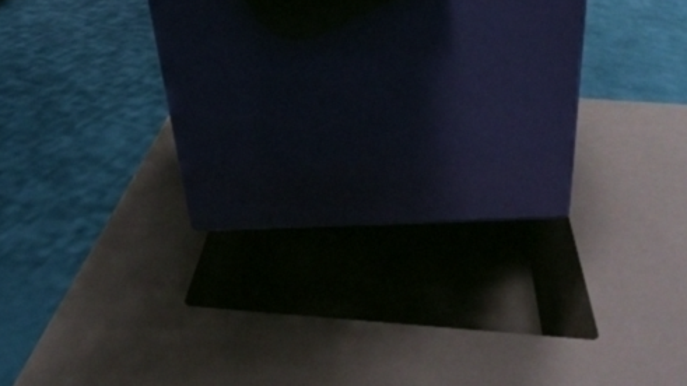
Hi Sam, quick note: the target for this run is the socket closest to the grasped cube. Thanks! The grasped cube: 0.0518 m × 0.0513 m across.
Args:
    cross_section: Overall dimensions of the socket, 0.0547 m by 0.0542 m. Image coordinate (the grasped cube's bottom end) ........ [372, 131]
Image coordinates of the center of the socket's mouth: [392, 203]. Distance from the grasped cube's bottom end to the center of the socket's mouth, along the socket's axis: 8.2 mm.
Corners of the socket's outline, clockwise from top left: [251, 109], [547, 127], [599, 339], [171, 311]
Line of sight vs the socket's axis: 55°
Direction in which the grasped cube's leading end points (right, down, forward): [0.04, 0.88, 0.48]
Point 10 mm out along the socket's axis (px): [395, 148]
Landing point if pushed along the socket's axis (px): [370, 174]
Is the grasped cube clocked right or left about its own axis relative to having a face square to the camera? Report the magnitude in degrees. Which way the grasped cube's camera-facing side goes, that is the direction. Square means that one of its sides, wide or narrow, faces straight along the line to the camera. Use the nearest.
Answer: 1° left
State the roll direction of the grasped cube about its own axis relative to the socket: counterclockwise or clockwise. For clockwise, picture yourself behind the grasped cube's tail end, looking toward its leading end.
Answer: Counterclockwise
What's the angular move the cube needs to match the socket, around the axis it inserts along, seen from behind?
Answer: 4 degrees clockwise
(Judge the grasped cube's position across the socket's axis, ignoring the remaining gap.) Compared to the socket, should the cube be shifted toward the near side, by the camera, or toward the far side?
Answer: Toward the near side, 7.7 mm.
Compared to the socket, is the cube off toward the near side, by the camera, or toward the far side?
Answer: Toward the far side, 7.7 mm.
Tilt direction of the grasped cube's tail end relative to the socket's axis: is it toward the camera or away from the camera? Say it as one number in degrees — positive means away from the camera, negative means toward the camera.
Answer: -1
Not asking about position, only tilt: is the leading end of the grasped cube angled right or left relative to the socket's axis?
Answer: Right
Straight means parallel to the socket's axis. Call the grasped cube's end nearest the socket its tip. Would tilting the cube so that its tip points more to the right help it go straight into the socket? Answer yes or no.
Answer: no
